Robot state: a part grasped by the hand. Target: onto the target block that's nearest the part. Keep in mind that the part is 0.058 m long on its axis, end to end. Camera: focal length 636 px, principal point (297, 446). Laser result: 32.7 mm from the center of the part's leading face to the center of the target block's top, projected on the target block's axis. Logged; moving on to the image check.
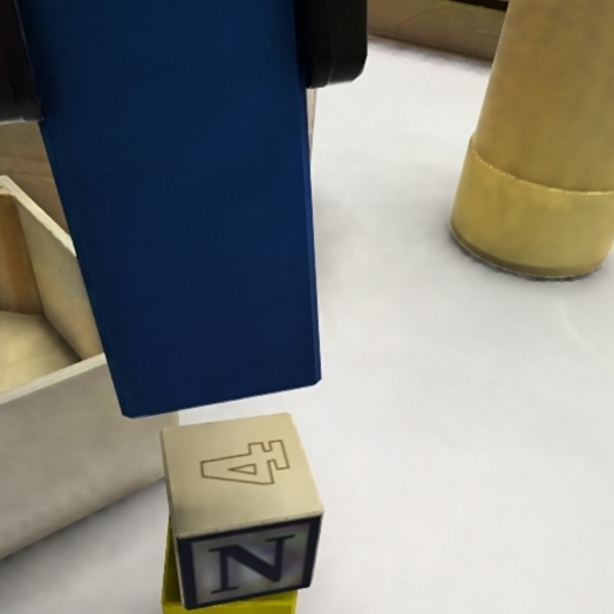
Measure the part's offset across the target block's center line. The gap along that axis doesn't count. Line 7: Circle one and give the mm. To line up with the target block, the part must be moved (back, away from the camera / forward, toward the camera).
Back, away from the camera, 4.8 mm
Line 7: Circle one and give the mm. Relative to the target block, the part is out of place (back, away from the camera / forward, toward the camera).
Forward, toward the camera, 4.8 mm
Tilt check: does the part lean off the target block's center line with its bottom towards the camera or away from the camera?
towards
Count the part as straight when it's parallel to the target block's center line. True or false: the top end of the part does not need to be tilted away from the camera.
True
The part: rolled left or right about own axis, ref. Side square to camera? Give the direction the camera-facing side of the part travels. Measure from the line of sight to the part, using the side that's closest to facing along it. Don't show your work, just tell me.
right
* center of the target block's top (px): (238, 467)
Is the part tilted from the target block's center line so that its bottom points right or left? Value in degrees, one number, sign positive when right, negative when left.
6.9
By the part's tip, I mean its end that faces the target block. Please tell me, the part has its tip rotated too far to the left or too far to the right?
Too far to the right.
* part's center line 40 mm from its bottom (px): (167, 73)
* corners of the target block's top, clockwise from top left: (157, 425), (291, 408), (327, 513), (173, 538)
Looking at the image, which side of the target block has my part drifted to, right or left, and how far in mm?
Left, 3.9 mm
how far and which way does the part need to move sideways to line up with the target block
3.9 mm right
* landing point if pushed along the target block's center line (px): (219, 485)
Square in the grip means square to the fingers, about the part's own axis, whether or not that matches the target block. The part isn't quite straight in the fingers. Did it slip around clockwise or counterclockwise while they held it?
It slipped around clockwise, 2.9 degrees.
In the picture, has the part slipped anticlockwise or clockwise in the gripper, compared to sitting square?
clockwise
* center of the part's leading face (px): (214, 357)
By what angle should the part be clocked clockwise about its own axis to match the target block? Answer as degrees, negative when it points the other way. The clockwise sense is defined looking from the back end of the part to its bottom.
-0.9
